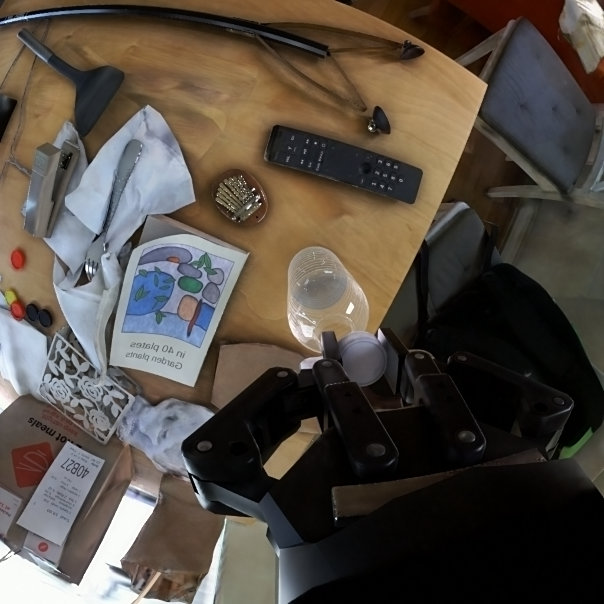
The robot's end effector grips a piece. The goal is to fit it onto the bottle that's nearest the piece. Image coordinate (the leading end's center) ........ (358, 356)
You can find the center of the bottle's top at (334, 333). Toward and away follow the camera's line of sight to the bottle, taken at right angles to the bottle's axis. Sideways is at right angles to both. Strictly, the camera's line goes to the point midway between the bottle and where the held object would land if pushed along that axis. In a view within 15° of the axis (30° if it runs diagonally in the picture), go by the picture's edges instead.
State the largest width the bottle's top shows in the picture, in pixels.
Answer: 42 px
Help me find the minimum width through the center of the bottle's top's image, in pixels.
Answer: 38 px
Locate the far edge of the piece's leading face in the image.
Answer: (365, 378)
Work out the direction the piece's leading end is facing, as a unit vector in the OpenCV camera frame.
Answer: [-0.01, -0.15, 0.99]
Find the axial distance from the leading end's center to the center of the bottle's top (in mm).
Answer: 36 mm
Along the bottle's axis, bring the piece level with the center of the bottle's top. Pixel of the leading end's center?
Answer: (347, 329)
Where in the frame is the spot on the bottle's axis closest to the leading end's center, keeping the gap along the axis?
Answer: (343, 360)
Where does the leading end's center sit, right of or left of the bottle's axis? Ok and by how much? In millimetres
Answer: Right, 8 mm
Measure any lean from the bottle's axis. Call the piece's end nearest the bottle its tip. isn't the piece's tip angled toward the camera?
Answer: no
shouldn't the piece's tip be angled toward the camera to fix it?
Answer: yes
